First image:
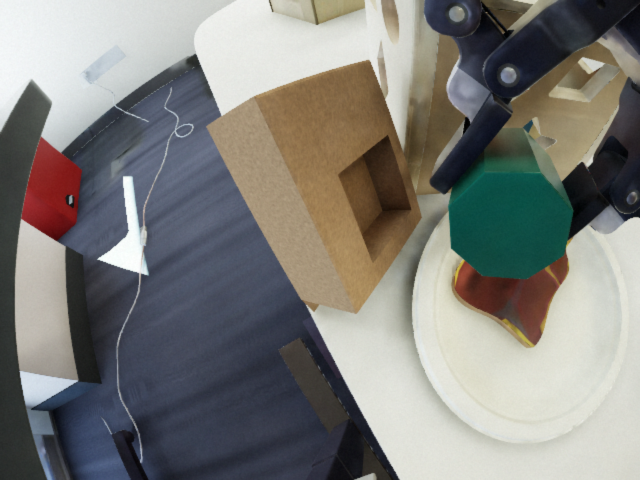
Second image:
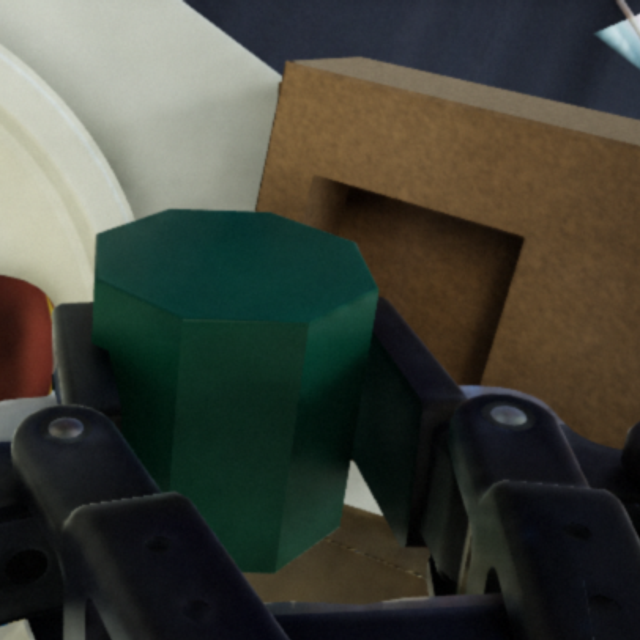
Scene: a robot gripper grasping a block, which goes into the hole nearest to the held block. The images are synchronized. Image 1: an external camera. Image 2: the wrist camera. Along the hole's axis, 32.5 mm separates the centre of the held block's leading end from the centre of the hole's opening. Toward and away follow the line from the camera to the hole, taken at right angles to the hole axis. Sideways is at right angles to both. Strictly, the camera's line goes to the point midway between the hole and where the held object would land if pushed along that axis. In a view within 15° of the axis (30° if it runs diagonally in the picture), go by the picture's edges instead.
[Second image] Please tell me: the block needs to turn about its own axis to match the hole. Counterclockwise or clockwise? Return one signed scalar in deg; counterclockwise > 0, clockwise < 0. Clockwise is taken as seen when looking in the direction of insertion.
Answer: -1

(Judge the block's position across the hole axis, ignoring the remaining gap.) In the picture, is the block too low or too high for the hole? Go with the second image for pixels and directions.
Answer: It's too high in the picture.

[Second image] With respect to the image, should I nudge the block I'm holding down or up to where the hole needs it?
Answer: down

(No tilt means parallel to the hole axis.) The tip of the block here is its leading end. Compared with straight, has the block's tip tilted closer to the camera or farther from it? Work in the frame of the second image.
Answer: Closer to the camera.

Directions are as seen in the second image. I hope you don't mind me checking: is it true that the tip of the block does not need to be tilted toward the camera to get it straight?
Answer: Yes

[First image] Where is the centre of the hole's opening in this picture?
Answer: (381, 195)

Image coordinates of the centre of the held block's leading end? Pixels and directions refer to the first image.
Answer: (456, 196)

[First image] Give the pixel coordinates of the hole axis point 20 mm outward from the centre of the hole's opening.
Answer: (425, 193)

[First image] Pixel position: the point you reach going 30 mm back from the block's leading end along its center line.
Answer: (537, 198)

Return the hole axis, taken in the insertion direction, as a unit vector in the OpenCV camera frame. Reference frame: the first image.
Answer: [-0.72, -0.04, 0.69]

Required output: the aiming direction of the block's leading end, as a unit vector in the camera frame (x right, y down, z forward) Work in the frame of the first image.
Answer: [-0.84, -0.05, 0.54]

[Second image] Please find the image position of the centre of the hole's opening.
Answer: (384, 314)

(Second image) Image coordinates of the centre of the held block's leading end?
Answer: (296, 343)

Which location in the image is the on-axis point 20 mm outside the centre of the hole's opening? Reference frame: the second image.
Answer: (334, 338)

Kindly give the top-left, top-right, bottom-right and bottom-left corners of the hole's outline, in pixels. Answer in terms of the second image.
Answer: (313, 174), (525, 236), (457, 457), (267, 378)

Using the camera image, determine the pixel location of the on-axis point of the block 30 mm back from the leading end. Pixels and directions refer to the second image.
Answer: (168, 409)

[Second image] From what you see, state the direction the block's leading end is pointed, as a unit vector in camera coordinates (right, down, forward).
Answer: [0.71, -0.31, 0.63]

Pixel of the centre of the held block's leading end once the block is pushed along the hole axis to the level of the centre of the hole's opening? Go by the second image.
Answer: (382, 303)

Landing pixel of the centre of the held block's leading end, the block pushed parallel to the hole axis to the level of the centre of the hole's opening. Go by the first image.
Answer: (380, 199)

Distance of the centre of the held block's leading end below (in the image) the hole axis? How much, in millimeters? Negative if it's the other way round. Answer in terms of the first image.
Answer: 1.5

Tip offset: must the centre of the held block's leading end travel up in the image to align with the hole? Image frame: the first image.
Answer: Yes

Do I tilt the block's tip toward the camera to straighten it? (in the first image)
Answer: No.

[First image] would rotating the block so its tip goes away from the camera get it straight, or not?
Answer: yes
